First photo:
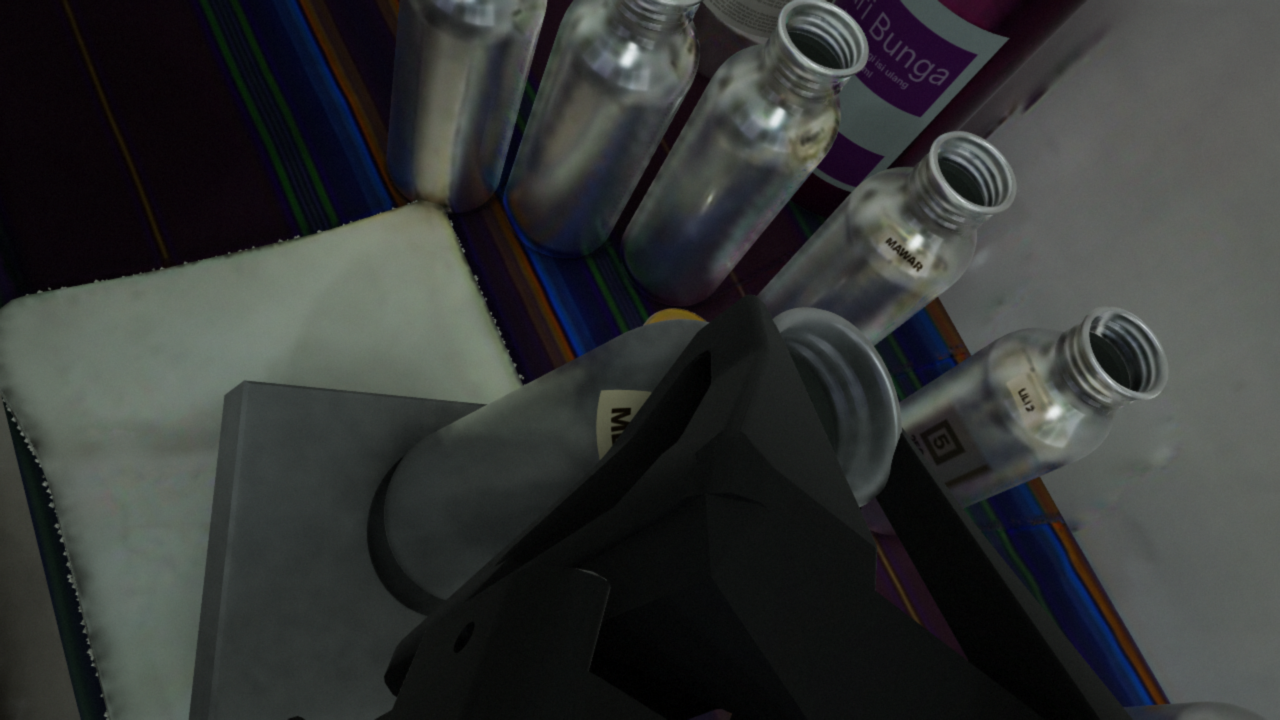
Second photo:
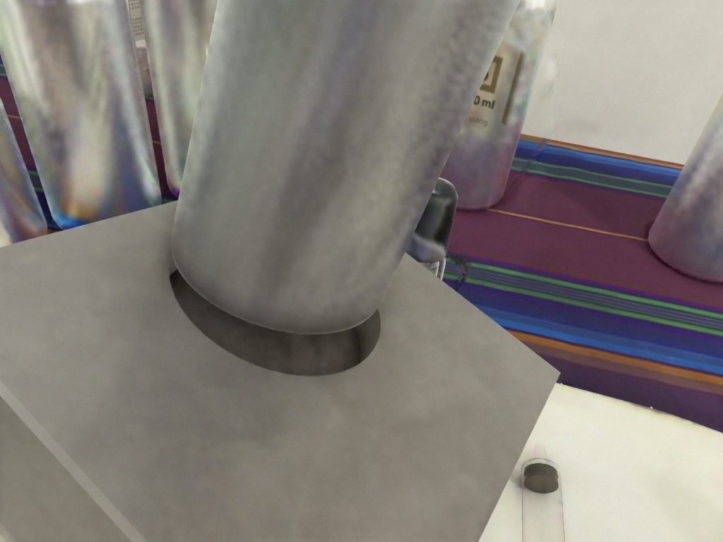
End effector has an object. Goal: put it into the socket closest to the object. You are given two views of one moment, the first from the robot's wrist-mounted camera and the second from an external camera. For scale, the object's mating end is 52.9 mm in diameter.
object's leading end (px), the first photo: (468, 513)
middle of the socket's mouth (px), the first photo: (456, 526)
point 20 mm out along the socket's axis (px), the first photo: (482, 527)
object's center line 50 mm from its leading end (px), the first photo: (545, 490)
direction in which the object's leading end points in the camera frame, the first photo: [-0.55, 0.26, 0.80]
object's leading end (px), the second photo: (281, 265)
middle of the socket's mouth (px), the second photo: (282, 288)
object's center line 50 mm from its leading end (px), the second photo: (344, 66)
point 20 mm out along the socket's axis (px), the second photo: (312, 225)
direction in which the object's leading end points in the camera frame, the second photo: [-0.33, 0.80, 0.50]
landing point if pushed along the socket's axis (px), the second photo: (276, 275)
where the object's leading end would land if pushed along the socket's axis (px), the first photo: (463, 513)
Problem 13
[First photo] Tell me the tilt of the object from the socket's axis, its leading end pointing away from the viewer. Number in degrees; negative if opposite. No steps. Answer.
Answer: 0
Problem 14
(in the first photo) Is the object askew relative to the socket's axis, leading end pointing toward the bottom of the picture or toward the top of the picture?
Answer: down
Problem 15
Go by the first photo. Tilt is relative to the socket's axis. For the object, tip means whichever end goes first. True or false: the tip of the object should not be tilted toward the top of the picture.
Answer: False
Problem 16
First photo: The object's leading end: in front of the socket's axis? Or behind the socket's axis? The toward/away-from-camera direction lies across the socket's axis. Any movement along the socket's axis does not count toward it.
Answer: behind
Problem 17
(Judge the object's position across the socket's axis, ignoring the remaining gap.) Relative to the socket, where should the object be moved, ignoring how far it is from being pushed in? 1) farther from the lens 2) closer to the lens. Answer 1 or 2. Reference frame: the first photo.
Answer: 2
